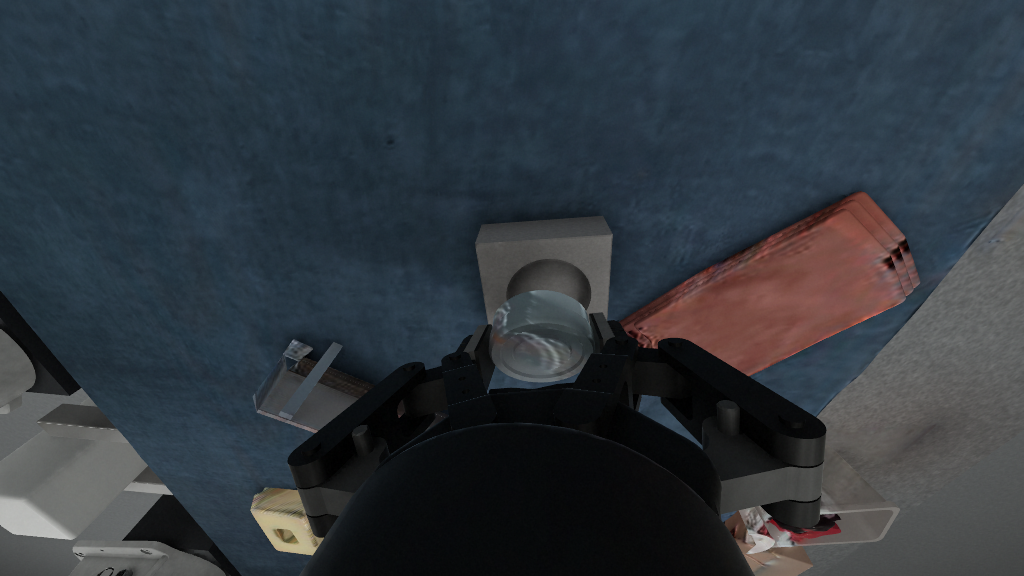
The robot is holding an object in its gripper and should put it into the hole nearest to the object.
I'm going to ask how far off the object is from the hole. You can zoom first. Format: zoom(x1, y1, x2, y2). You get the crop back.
zoom(420, 220, 640, 440)
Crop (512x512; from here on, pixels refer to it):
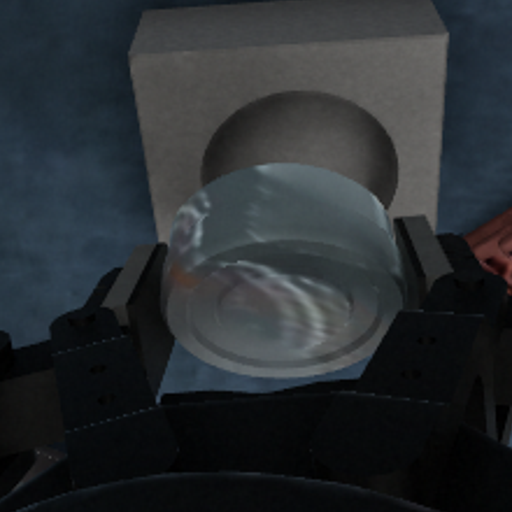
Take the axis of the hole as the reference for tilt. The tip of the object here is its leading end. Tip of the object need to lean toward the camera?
No
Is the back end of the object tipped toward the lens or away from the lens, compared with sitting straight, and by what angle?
Away from the lens, 12°
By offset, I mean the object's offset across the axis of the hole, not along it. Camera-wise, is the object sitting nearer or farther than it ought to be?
nearer
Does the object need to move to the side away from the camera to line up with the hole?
Yes
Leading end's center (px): (279, 237)
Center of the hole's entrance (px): (298, 178)
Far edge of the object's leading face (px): (284, 301)
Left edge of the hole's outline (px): (201, 184)
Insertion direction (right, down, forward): [0.05, -0.52, 0.85]
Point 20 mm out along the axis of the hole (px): (302, 222)
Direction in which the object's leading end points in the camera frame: [0.02, -0.69, 0.72]
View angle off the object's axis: 50°
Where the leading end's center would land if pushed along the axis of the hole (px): (276, 160)
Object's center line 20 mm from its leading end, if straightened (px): (281, 294)
